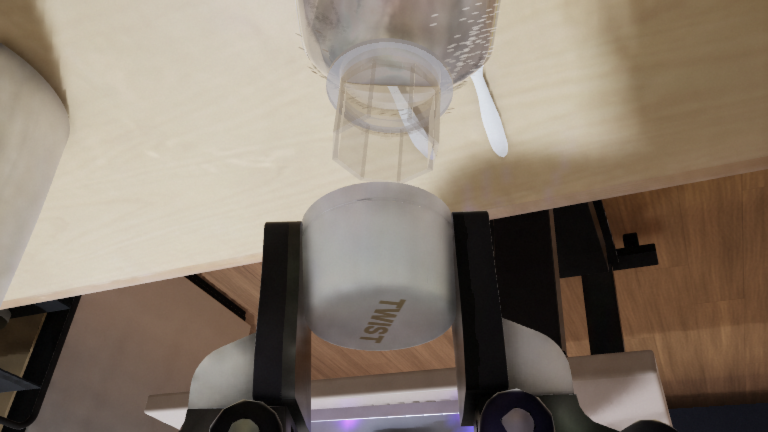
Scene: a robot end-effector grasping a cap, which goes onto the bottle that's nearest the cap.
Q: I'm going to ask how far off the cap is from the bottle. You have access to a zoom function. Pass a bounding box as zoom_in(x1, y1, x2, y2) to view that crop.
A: zoom_in(190, 10, 570, 390)
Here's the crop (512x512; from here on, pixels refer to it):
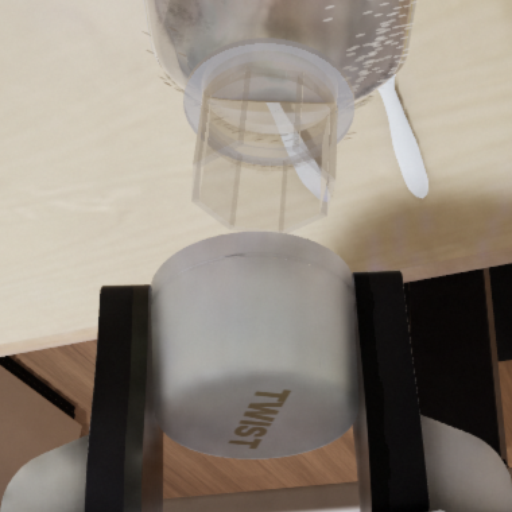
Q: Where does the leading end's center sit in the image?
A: (252, 293)
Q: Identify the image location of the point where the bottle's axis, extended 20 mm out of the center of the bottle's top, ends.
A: (254, 284)
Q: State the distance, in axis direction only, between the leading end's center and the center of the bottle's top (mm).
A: 25.4 mm
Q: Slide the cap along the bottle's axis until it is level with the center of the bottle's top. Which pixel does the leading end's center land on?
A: (263, 171)
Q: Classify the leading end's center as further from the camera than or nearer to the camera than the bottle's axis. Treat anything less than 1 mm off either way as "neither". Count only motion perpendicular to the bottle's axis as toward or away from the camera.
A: nearer
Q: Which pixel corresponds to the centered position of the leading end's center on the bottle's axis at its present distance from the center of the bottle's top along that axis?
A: (251, 311)
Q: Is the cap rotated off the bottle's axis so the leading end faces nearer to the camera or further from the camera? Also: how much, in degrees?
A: further, 1°
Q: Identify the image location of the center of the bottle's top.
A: (262, 190)
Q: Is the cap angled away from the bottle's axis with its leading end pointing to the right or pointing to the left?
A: left
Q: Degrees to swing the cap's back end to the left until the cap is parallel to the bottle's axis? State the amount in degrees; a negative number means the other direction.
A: 6
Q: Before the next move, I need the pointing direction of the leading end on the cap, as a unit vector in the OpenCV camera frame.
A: [-0.03, -0.82, 0.58]
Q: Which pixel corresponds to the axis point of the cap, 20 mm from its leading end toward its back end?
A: (255, 408)
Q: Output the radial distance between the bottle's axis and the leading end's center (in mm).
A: 5.3 mm
